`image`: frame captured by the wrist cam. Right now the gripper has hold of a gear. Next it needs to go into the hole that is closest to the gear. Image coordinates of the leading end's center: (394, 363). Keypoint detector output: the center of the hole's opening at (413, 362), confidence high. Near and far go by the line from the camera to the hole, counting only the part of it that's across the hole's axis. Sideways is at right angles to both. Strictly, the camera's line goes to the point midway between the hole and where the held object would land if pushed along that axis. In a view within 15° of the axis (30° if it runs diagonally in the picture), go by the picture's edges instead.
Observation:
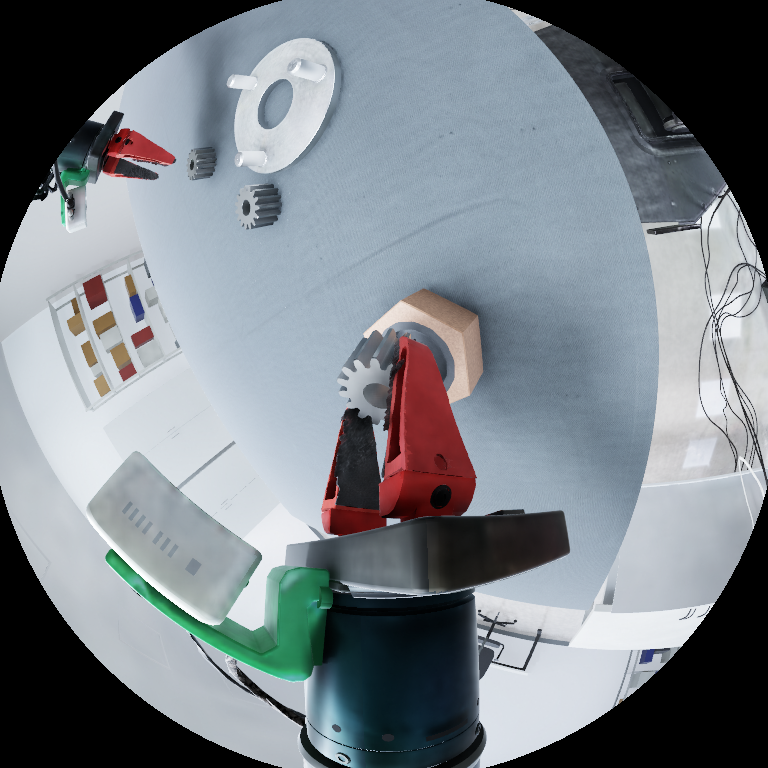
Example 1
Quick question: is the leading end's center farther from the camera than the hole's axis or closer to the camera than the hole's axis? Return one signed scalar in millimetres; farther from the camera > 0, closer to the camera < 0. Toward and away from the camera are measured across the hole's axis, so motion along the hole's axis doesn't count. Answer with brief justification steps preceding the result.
Leading end at (394, 363), hole at (413, 362)
Gap along the axis ≈ 26.8 mm
Pushed straight in, it lands at (417, 343)
Its miss has a component of 15.8 px closer to the camera
Scale that way ≈ 1.29 px/mm
Offset = 15.8 / 1.29 = 12.2 mm
=> -12.2
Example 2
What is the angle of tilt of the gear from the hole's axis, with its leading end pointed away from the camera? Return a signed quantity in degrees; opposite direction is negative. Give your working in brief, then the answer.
Leading end at (394, 363)
20 mm back along its center line: (382, 388)
If it were straight, that would be at (372, 382)
The difference has a component of 2.6 px closer to the camera
At about 1.41 px/mm, that's 2.6 / 1.41 = 1.8 mm
Its tail end leans asin(1.8 / 20) = 5° that way, so its leading end points farther from the camera
=> 5
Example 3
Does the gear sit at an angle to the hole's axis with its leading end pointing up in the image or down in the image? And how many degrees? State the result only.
Up, 15°
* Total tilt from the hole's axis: 16°
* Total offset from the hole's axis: 14.2 mm
